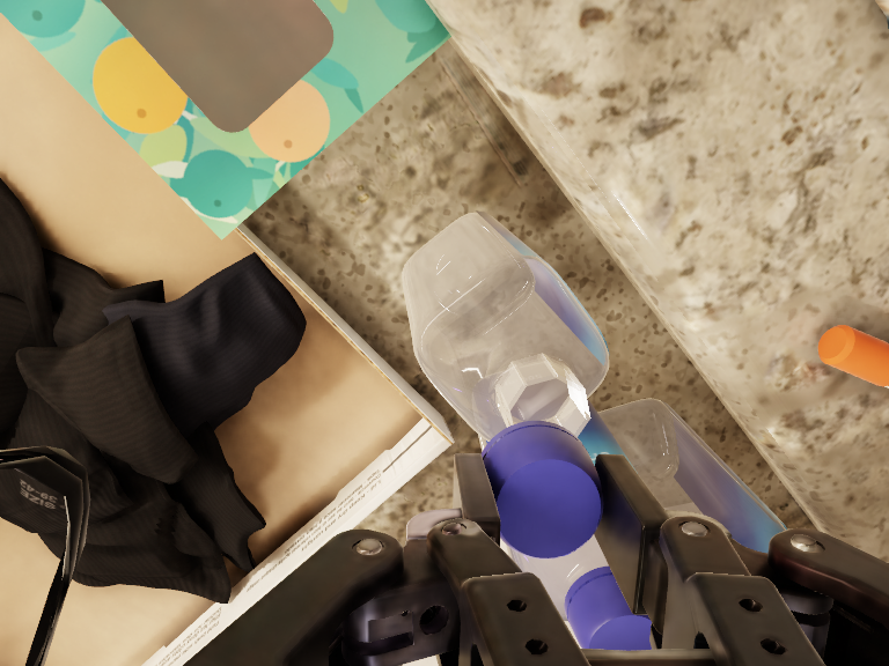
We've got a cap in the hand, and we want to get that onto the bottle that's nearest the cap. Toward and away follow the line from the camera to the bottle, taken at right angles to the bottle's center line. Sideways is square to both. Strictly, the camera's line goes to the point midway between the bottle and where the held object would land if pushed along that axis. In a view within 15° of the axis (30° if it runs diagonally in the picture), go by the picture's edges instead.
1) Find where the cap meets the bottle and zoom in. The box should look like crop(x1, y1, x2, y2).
crop(410, 340, 640, 570)
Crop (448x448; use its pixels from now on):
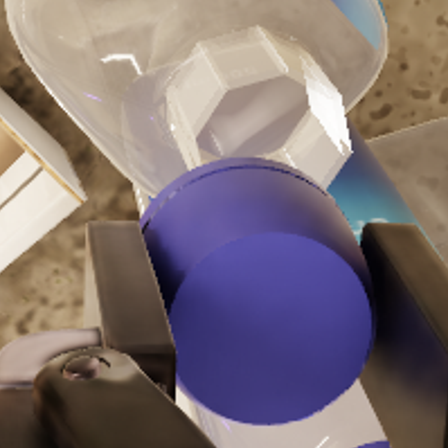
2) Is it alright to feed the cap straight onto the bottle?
Not yet. Swing the cap's back end 10 deg to the far side, pivoting on its leading end. Move the cap 11.7 mm right and 3.2 mm to the near side. Then slide it straight on.
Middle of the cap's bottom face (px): (239, 264)
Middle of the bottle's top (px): (269, 145)
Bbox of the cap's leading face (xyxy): [126, 154, 352, 370]
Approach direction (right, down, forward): [-0.10, -0.32, 0.94]
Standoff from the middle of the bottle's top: 20.0 mm
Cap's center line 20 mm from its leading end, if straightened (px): (277, 348)
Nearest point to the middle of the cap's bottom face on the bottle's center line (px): (306, 209)
